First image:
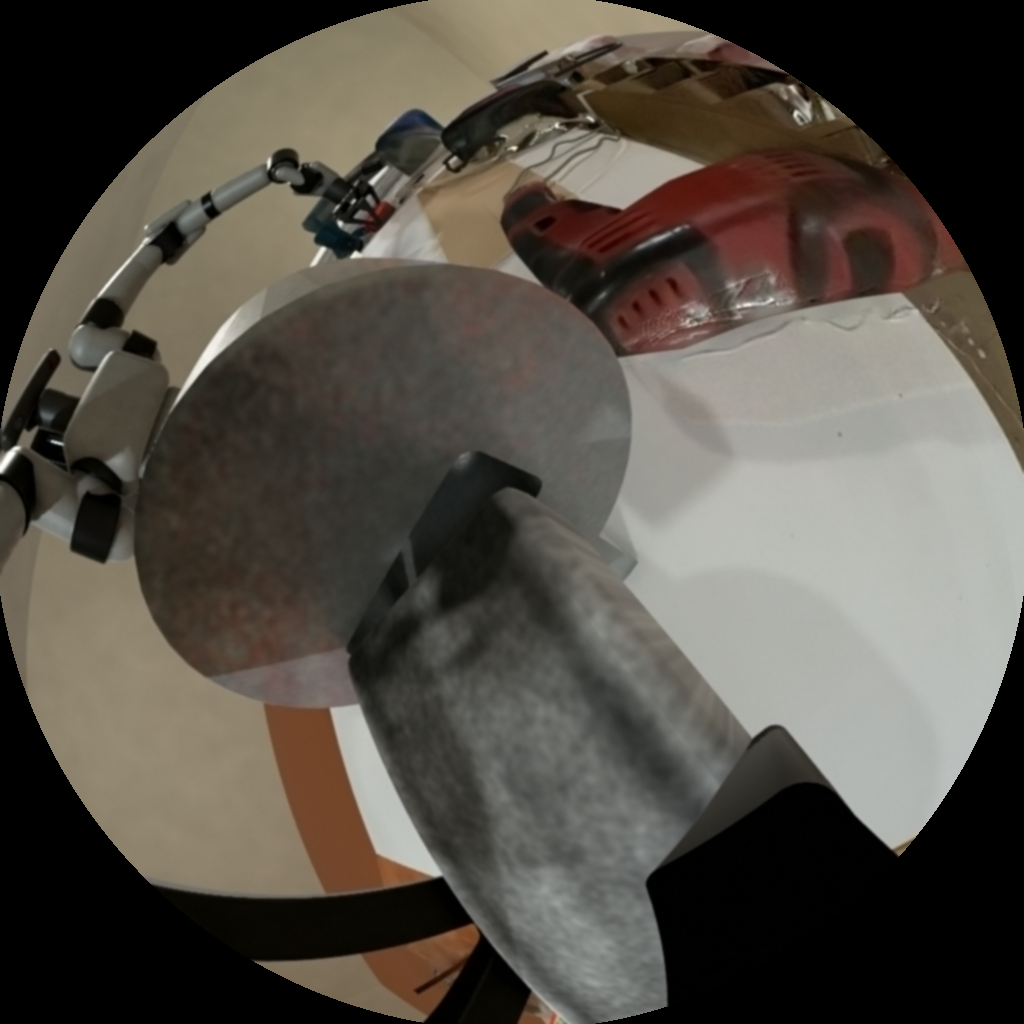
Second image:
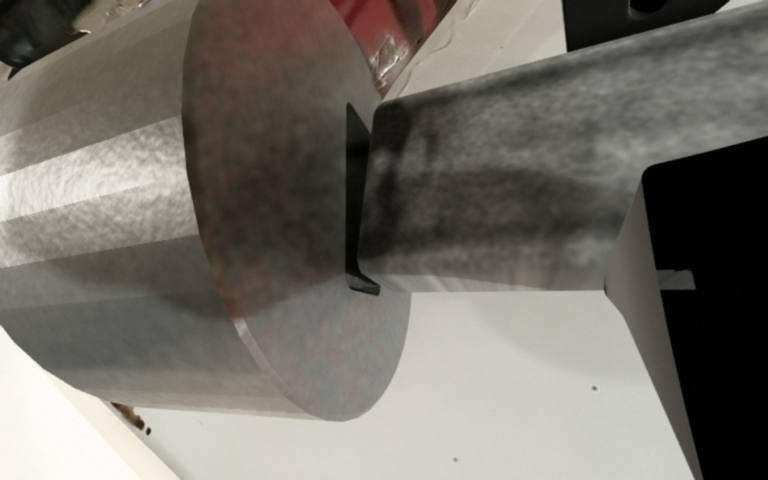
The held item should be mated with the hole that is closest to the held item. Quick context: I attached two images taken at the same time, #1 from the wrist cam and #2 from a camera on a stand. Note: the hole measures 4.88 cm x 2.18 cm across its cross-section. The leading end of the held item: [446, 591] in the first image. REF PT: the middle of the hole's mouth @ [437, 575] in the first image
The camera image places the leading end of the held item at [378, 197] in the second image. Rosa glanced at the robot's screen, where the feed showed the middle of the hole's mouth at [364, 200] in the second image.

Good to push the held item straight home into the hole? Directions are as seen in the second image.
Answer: No. Tilt the held item's back end 4.2 degrees away from the camera, pivoting on its leading end. Turn it 7.3 degrees counterclockwise, as seen from its back end. Then push it straight in.
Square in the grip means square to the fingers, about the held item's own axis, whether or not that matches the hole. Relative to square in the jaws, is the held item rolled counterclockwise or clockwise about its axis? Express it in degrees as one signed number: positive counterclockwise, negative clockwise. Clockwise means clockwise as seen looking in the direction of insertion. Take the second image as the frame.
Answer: -6.9
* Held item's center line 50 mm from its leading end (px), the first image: [609, 850]
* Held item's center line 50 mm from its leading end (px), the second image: [610, 164]
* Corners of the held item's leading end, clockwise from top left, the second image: [371, 103], [396, 149], [385, 291], [351, 270]
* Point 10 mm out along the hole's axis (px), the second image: [400, 194]
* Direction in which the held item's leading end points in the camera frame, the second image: [-0.92, 0.08, 0.38]
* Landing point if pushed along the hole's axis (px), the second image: [363, 199]
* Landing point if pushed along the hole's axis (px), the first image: [435, 574]
